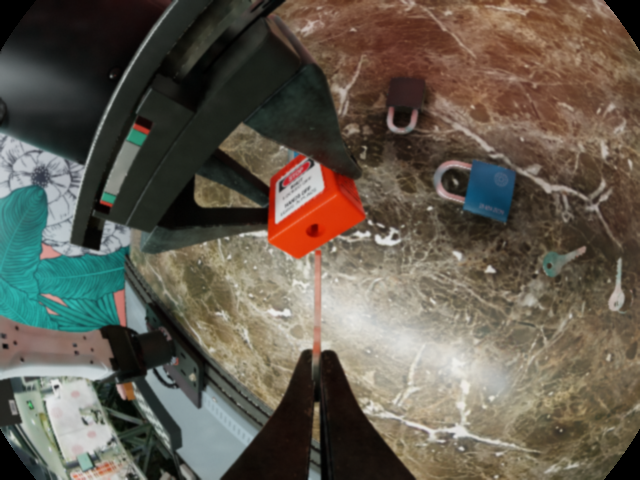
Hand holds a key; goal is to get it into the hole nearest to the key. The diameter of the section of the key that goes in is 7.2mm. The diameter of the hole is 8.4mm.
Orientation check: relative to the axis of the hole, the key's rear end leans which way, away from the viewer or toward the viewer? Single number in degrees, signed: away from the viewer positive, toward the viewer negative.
+16.9
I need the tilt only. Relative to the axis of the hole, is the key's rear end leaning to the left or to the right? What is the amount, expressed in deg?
Left, 8.0°
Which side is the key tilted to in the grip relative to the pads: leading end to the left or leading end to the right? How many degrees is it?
Left, 1.6°
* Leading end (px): [318, 251]
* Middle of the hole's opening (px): [315, 230]
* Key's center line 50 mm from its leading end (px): [317, 384]
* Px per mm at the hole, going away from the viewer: 1.6
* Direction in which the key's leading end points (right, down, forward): [0.01, -0.92, 0.38]
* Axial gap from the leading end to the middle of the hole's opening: 1.0 cm
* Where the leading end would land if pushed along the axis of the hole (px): [315, 231]
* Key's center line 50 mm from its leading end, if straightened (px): [336, 383]
